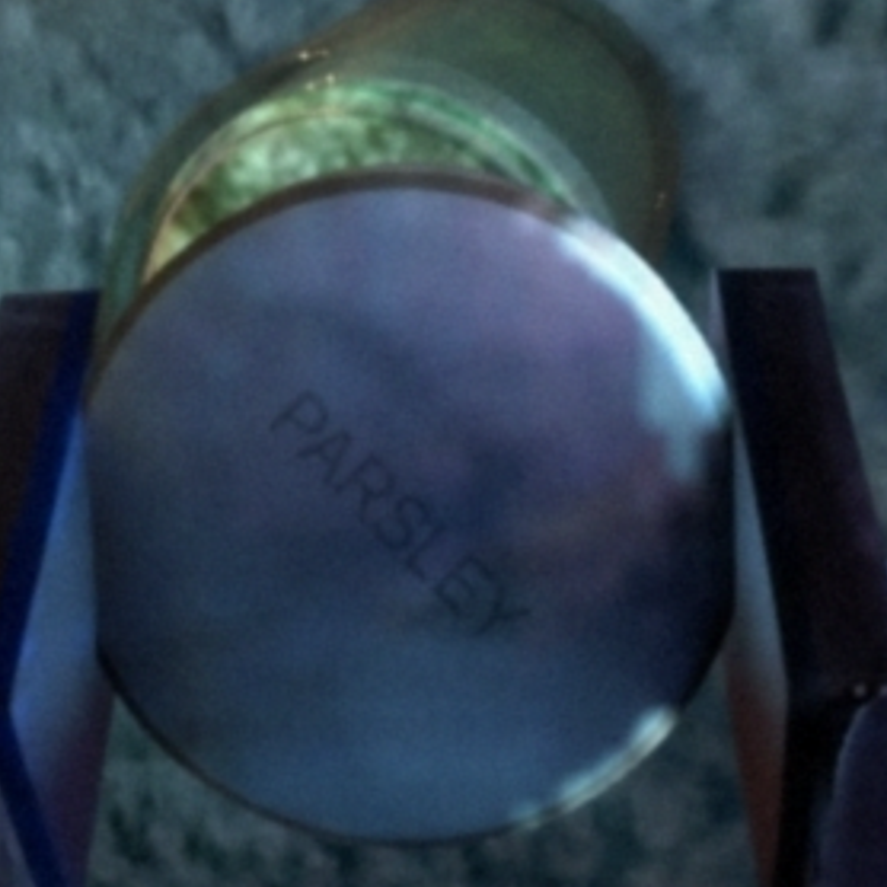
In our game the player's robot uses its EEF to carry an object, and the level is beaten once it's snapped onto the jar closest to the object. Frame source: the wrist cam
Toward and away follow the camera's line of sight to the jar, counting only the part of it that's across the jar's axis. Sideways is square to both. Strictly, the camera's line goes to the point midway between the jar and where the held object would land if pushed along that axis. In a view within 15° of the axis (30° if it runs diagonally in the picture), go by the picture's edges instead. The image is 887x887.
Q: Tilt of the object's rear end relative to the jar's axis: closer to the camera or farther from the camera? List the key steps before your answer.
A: Leading end at [408, 480]
10 mm back along its center line: [402, 509]
If it were straight, that would be at [382, 533]
The difference has a component of 29.6 px closer to the camera
At about 14.08 px/mm, that's 29.6 / 14.08 = 2.1 mm
Its rear end leans asin(2.1 / 10) = 12° that way, so its leading end points farther from the camera
=> closer
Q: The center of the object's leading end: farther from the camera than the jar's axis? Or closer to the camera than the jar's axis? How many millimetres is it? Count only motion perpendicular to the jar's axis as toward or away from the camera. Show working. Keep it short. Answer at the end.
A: Leading end at [408, 480], jar at [347, 347]
Gap along the axis ≈ 13.1 mm
Pushed straight on, it lands at [438, 421]
Its miss has a component of 16.4 px farther from the camera
Scale that way ≈ 12.28 px/mm
Offset = 16.4 / 12.28 = 1.3 mm
=> farther, 1.3 mm
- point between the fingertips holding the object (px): [407, 364]
